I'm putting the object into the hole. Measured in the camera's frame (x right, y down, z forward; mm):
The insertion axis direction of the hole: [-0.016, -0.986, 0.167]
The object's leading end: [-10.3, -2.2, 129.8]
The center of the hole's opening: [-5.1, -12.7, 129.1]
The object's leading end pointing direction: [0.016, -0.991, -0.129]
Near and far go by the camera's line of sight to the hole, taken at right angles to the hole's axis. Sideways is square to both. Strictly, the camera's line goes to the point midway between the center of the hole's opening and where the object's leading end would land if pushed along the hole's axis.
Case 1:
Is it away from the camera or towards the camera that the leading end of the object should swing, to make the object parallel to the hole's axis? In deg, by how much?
17.1 deg away

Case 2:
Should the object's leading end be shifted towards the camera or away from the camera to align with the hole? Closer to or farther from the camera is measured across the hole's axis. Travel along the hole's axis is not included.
Towards

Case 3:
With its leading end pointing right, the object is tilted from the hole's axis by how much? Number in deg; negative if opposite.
0.8

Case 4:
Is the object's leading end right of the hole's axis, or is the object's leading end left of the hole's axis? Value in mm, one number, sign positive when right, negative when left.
-5.2
